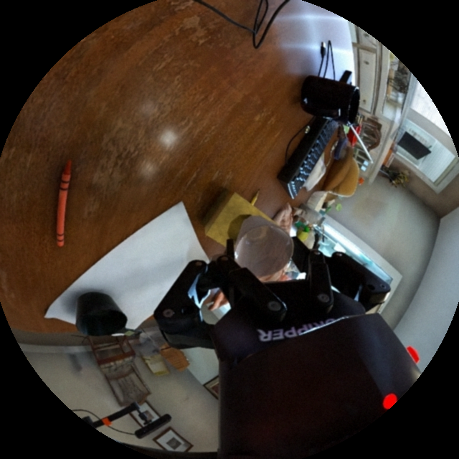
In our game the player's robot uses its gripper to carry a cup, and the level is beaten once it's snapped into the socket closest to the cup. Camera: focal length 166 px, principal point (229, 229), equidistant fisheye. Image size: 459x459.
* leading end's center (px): (254, 228)
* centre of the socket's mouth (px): (245, 231)
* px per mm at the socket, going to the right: 0.7
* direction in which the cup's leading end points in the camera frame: [-0.03, -0.42, 0.91]
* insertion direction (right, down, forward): [-0.16, -0.26, 0.95]

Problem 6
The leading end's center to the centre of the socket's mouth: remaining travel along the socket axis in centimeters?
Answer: Can't tell exactly at this size: about 0.30 to 2.60 cm. A closer look would settle it.
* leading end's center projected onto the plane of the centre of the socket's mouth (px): (251, 225)

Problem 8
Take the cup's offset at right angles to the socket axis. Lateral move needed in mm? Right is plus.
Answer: -8.1 mm

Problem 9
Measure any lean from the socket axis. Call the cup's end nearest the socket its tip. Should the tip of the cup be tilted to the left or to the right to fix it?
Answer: The tip should be tilted to the left.

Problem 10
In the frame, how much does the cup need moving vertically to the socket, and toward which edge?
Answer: 8.5 mm, toward the bottom edge

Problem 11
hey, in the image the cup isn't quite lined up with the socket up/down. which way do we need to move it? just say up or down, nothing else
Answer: down

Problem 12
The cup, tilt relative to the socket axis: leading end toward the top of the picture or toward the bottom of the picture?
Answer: up

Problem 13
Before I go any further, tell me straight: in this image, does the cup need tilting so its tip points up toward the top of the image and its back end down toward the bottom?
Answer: No
